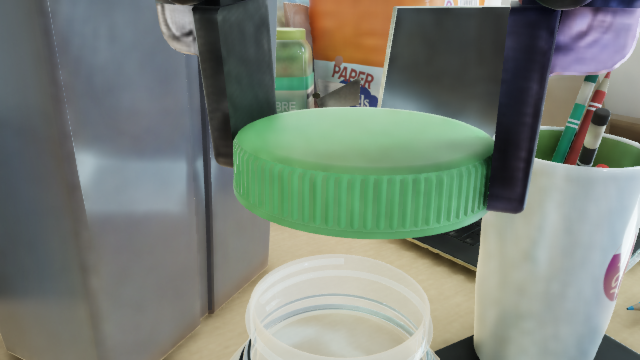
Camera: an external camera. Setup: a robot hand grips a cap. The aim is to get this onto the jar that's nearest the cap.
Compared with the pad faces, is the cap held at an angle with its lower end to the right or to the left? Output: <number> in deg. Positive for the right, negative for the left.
0
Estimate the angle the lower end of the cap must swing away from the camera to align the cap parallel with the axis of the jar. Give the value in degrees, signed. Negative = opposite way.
1
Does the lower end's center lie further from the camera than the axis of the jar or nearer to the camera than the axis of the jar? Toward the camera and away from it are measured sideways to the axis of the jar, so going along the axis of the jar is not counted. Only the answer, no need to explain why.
nearer
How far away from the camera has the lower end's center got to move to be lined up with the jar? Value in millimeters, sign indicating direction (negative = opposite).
2
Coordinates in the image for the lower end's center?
[361, 181]
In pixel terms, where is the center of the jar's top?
[339, 297]
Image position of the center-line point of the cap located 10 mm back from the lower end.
[363, 140]
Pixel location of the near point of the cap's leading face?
[362, 239]
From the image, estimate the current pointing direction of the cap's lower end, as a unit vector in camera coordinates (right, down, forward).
[-0.01, 0.94, 0.34]
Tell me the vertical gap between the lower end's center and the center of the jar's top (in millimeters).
34 mm
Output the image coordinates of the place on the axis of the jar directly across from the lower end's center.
[342, 177]
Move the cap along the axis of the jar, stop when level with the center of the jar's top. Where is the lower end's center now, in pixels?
[356, 304]
